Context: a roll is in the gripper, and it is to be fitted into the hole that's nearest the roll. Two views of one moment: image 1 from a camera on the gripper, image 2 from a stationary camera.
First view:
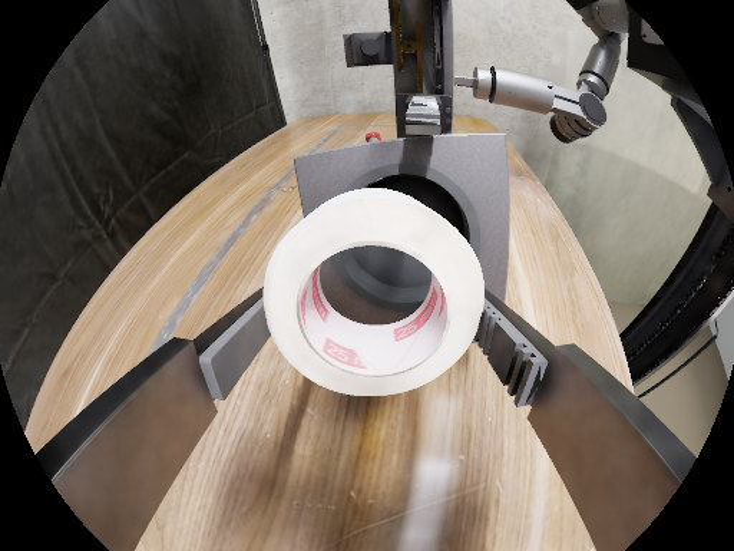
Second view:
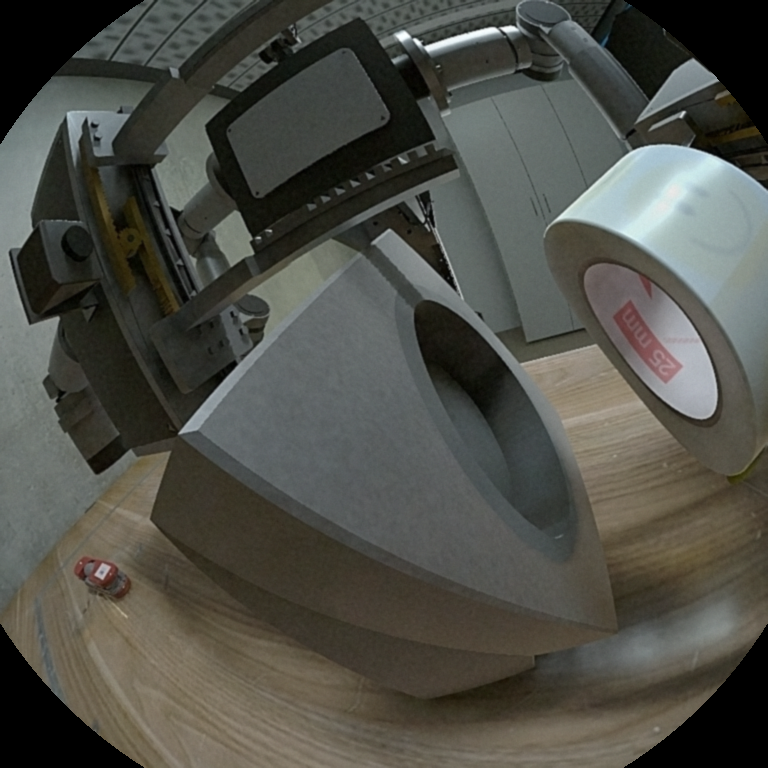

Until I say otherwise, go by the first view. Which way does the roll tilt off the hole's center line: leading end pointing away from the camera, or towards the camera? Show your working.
Leading end at (372, 276)
30 mm back along its center line: (370, 319)
If it were straight, that would be at (352, 319)
The difference has a component of 5.1 px towards the camera
At about 2.86 px/mm, that's 5.1 / 2.86 = 1.8 mm
Its rear end leans asin(1.8 / 30) = 3° that way, so its leading end points away from the camera
So: Away
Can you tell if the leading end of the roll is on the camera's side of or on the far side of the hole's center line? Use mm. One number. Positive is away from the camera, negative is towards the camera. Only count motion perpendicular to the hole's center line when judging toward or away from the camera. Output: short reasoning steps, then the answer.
The first view: leading end at (372, 276), hole at (402, 243)
The second view: leading end at (642, 358), hole at (507, 407)
Let g be the gap along the axis, d the offset away from the first view's camera, and s the offset to the right in the first view
s ≈ -7.2 mm
In the first view it looks 15.5 mm out along the axis: 0.29 g + 0.95 d + 0.09 s = 15.5
In the second view it looks 31.4 mm out along the axis: 0.97 g + 0.06 d + 0.25 s = 31.4
Solving: g = 33.8 mm, d = 6.7 mm
So: 6.7
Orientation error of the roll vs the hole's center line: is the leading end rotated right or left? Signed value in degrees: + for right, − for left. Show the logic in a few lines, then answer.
Leading end at (372, 276)
30 mm back along its center line: (370, 319)
If it were straight, that would be at (352, 319)
The difference has a component of 17.3 px right
At about 3.54 px/mm, that's 17.3 / 3.54 = 4.9 mm
Its rear end leans asin(4.9 / 30) = 9° that way, so its leading end points left
So: -9
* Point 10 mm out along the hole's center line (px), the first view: (400, 249)
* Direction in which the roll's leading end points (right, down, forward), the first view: [0.03, -0.40, 0.92]
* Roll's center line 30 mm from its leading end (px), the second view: (714, 277)
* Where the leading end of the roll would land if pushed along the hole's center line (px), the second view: (519, 440)
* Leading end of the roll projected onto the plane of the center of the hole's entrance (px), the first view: (384, 249)
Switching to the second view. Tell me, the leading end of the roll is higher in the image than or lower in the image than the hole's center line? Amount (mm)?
Lower, 8.3 mm
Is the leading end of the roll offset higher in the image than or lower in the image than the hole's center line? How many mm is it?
Lower, 8.3 mm
